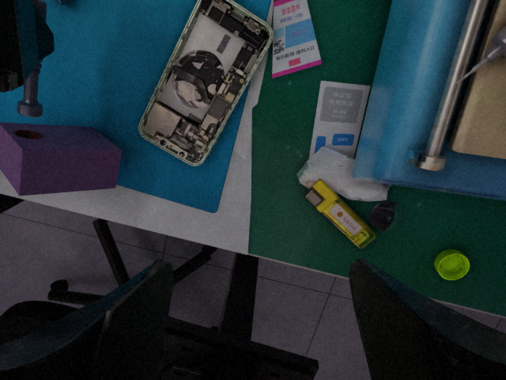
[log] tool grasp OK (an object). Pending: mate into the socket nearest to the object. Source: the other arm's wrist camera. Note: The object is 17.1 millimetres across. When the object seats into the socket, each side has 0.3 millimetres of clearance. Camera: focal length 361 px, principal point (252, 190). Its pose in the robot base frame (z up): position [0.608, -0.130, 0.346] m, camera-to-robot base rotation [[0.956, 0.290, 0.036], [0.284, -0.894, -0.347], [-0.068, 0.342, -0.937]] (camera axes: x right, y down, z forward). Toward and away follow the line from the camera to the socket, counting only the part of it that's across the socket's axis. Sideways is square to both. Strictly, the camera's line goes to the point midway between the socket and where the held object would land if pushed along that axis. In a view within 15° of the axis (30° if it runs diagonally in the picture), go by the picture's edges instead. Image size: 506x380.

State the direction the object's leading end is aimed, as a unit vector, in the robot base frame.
[0.01, -1.00, -0.03]
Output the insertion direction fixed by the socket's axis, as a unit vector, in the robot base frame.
[0.00, -1.00, 0.00]
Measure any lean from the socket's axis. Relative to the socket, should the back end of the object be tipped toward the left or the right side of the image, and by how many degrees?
Toward the right side, 2 degrees
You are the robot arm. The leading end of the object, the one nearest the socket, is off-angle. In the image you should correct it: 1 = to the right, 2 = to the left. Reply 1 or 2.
2
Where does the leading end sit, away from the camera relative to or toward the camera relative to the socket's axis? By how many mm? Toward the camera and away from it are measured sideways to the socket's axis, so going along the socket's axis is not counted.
Can't tell exactly from this view: somewhere between 7 mm toward and 4 mm away. A closer look or another angle would help.
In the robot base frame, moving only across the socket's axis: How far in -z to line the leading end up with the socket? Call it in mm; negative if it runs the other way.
0
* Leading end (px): (30, 113)
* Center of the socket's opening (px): (28, 134)
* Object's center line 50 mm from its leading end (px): (32, 48)
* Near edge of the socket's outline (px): (28, 138)
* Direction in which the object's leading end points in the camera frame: [-0.27, 0.89, 0.38]
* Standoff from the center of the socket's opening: 17 mm
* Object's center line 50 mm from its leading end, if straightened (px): (34, 48)
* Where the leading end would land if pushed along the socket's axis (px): (28, 134)
